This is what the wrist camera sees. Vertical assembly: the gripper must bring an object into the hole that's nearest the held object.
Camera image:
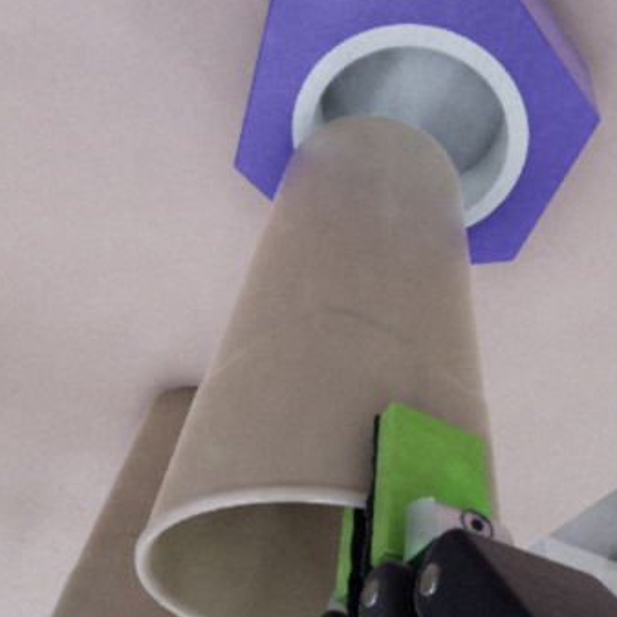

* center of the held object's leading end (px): [373, 192]
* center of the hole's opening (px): [409, 144]
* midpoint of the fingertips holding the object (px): [416, 445]
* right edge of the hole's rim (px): [506, 157]
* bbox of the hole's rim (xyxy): [311, 46, 508, 225]
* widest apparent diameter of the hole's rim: 198 px
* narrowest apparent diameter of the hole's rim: 179 px
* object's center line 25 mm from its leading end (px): [367, 234]
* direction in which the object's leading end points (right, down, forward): [0.05, -0.77, 0.64]
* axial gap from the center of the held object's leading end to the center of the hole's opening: 1.2 mm
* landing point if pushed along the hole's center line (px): [373, 190]
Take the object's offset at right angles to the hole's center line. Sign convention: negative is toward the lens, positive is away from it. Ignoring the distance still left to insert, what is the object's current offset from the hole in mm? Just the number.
21.1
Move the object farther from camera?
No
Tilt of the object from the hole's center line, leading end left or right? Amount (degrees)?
0.3° left
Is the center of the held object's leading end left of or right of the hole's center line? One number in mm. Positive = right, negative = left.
-11.3
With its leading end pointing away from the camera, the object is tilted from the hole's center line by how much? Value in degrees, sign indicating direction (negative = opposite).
-1.9
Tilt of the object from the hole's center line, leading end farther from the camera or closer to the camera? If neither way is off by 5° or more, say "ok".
ok
